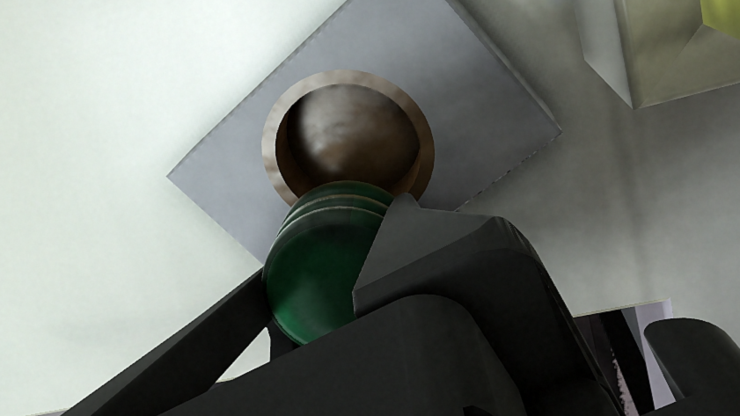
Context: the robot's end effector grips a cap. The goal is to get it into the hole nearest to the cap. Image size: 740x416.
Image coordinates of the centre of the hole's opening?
(347, 154)
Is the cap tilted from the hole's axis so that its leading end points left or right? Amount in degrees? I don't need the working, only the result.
1.4 degrees left
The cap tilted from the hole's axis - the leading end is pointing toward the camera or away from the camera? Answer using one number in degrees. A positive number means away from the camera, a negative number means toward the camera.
+4.9
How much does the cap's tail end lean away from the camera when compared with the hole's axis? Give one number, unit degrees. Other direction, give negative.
-4.9
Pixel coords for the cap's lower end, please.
(349, 243)
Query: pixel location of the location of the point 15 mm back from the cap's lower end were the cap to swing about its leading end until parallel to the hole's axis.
(341, 278)
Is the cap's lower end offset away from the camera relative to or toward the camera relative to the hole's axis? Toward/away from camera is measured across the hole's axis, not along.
Away
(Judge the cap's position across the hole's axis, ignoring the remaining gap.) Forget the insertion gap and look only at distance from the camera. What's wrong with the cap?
Too far from the camera.
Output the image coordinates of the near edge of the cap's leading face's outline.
(366, 181)
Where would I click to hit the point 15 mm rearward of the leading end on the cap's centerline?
(344, 274)
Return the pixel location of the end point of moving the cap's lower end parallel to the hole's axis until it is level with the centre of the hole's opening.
(352, 229)
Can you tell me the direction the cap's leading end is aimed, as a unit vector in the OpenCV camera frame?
[0.05, -0.34, 0.94]
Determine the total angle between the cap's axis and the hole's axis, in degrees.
5.1
